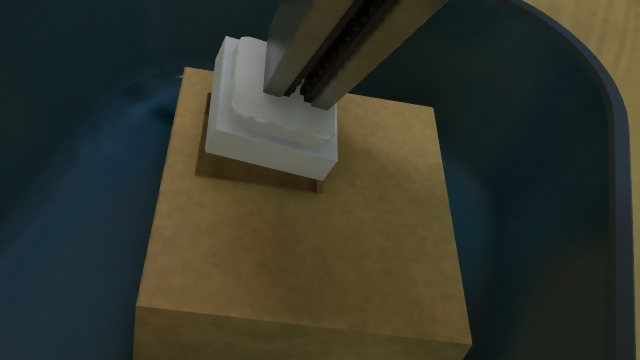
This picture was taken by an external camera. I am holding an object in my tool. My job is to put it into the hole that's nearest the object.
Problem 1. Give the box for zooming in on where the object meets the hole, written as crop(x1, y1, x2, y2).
crop(150, 10, 430, 290)
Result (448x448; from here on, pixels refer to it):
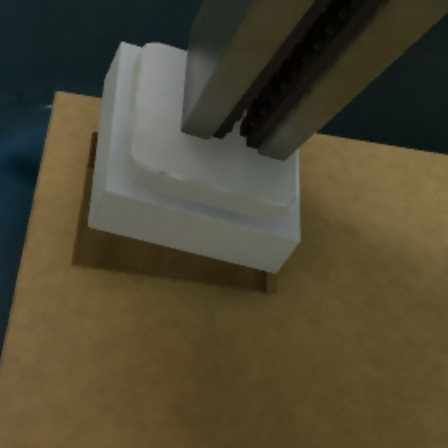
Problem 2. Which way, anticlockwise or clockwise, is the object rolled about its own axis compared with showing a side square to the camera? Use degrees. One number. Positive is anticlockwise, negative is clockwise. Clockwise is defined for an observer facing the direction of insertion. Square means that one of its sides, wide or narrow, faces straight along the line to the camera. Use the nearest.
20
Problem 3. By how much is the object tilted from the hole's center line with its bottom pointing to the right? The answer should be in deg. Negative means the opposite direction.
-12
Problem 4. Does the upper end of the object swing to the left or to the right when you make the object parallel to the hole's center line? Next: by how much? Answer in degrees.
12 degrees left
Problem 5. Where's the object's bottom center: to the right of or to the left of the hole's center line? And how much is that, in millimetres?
0.1 mm right
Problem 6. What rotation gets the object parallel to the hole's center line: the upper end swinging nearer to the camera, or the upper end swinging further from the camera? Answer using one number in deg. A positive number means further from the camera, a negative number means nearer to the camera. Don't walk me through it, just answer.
7
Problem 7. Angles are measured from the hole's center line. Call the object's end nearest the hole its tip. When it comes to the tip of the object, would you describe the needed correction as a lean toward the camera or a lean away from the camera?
Toward
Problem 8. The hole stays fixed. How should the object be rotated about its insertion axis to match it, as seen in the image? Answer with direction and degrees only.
clockwise 2 degrees
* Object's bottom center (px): [188, 175]
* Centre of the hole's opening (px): [180, 209]
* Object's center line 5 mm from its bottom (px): [199, 156]
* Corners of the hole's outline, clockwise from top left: [92, 131], [276, 160], [277, 294], [70, 264]
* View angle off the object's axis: 43 degrees
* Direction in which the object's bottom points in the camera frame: [-0.39, 0.53, 0.75]
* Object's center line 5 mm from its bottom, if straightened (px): [193, 151]
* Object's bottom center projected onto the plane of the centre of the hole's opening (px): [181, 209]
